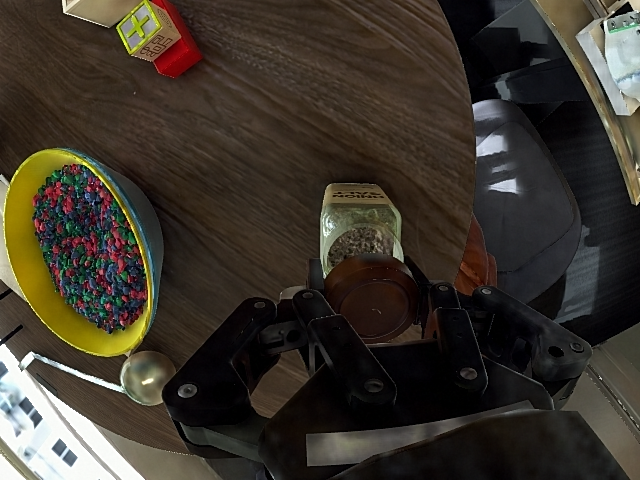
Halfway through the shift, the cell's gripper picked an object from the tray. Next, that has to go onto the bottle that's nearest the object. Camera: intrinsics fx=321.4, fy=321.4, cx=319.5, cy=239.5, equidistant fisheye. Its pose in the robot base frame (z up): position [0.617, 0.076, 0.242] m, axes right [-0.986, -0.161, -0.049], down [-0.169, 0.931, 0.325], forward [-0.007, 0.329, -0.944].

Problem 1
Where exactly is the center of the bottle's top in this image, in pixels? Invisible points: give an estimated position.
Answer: (363, 262)

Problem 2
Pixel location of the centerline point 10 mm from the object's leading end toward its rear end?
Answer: (372, 307)

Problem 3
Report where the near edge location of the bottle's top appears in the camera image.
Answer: (355, 223)

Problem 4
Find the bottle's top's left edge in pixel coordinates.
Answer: (323, 270)

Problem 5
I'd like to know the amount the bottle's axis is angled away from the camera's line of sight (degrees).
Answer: 23°

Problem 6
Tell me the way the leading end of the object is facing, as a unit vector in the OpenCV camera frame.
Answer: [-0.05, -0.44, 0.90]

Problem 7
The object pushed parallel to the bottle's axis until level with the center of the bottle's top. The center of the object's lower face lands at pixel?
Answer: (366, 287)

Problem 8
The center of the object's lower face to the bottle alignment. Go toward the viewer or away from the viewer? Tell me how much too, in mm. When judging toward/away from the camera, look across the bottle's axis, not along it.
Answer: Toward, 13 mm

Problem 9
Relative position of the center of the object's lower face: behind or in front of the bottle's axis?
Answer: Behind

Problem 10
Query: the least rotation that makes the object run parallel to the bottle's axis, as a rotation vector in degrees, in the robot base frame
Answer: [6, 7, 0]

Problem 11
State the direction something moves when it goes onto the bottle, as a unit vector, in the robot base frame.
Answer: [0.00, 0.00, -1.00]

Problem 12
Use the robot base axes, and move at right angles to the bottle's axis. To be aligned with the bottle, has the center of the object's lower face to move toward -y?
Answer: Yes

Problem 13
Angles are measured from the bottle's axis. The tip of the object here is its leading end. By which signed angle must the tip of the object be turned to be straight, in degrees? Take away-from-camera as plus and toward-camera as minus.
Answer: +8°

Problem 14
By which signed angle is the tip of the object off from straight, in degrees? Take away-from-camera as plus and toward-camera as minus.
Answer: -8°

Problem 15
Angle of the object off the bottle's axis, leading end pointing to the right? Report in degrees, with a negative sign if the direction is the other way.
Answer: -4

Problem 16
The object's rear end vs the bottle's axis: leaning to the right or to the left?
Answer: Right
